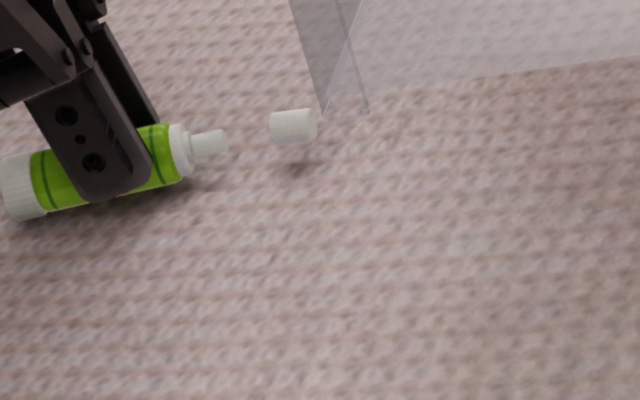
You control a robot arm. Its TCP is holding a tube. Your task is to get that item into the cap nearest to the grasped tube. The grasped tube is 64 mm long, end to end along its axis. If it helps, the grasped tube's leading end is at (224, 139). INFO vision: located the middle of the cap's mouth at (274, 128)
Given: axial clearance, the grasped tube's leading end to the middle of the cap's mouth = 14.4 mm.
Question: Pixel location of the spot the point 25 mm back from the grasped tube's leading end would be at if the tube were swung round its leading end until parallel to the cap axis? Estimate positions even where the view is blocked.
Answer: (142, 150)
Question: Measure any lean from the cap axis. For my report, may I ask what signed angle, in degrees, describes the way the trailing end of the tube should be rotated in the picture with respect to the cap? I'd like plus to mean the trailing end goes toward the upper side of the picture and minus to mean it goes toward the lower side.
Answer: +6°
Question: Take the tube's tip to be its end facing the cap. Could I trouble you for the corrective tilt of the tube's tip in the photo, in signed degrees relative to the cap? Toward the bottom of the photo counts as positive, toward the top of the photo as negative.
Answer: +6°
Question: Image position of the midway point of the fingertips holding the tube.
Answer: (114, 146)
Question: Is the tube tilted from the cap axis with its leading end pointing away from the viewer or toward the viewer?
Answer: away
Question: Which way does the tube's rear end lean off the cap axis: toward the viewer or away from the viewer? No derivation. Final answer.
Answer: toward
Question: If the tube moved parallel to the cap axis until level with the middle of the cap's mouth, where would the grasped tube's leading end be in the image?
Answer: (272, 133)
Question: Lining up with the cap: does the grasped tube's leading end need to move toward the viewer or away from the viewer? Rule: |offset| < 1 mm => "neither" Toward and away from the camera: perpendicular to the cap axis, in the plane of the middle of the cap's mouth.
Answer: away
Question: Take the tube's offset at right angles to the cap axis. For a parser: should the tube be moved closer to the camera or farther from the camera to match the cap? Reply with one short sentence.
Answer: It should be moved farther from the camera.
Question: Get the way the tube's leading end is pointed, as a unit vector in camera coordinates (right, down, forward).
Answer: [0.96, -0.22, -0.15]
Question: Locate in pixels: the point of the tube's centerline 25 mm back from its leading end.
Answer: (139, 159)
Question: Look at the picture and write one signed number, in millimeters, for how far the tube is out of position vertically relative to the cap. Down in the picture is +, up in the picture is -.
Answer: +1.3 mm
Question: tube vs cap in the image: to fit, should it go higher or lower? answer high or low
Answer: high
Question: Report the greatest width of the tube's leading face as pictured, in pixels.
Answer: 23
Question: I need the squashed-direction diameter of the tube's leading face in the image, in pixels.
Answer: 4
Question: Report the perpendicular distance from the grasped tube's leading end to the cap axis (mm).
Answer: 2.6
